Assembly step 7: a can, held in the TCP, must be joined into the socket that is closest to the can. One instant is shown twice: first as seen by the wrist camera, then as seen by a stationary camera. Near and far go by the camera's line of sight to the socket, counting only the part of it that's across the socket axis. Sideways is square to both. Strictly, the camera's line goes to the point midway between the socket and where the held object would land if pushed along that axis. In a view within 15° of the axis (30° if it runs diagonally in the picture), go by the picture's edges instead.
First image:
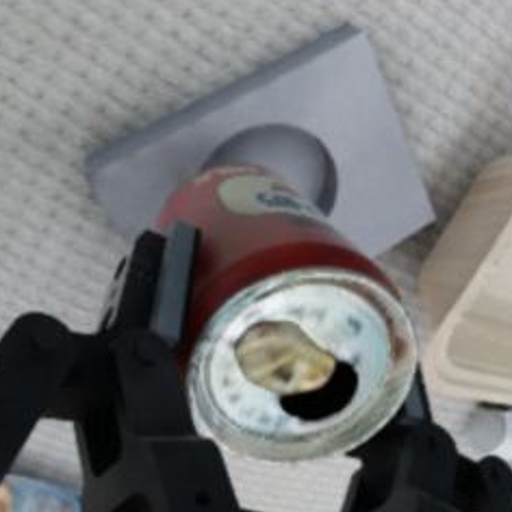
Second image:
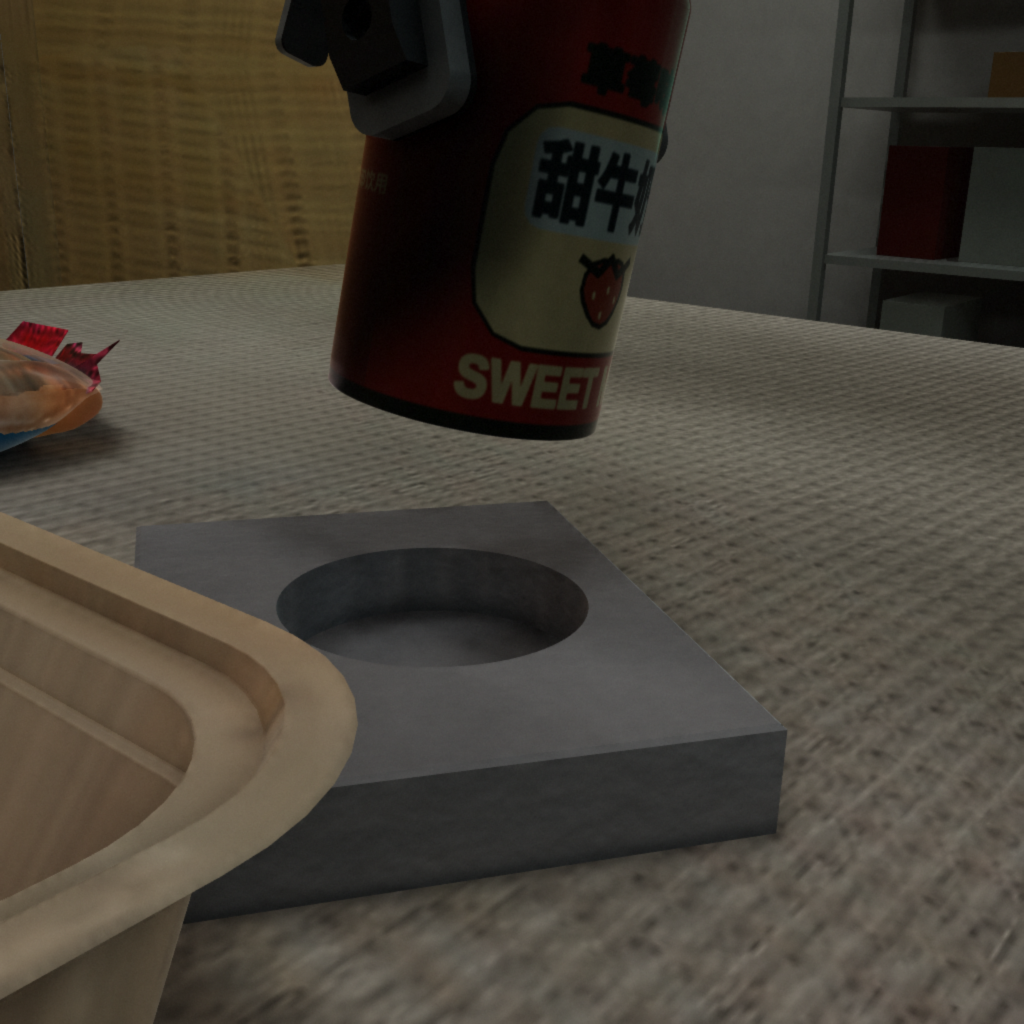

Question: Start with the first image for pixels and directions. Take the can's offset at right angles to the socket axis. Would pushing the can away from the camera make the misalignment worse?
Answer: No
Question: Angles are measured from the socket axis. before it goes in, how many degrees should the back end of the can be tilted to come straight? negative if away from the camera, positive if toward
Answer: -10.1°
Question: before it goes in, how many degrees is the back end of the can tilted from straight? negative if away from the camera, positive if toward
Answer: +10.1°
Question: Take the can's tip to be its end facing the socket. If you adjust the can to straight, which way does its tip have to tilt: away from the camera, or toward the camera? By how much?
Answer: Toward the camera, 10.1 degrees
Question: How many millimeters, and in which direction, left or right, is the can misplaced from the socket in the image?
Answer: 18.0 mm, left
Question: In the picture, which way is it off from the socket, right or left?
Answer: left
